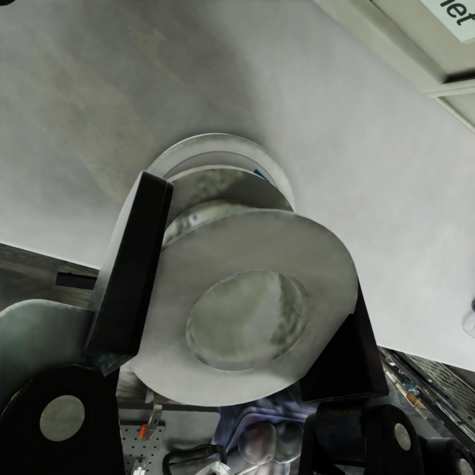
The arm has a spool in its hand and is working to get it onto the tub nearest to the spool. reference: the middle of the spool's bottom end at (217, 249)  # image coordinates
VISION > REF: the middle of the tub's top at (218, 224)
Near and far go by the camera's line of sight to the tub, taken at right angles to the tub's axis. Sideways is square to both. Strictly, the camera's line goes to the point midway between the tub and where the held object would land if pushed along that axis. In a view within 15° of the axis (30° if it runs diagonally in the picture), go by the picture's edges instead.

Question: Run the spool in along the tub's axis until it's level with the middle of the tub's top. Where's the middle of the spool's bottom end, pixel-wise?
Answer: (207, 230)
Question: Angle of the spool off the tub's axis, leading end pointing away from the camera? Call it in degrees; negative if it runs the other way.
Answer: -6.5
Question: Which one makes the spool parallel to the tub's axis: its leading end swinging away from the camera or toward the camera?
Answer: away
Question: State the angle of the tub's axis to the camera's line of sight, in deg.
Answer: 19.3°
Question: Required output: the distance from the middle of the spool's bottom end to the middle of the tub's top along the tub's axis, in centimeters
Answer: 2.05 cm
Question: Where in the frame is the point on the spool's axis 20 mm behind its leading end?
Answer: (234, 283)
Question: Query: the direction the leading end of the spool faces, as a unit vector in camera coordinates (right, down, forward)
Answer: [-0.29, -0.41, 0.87]
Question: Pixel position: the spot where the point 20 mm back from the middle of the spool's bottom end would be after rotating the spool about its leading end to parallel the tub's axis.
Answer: (231, 276)
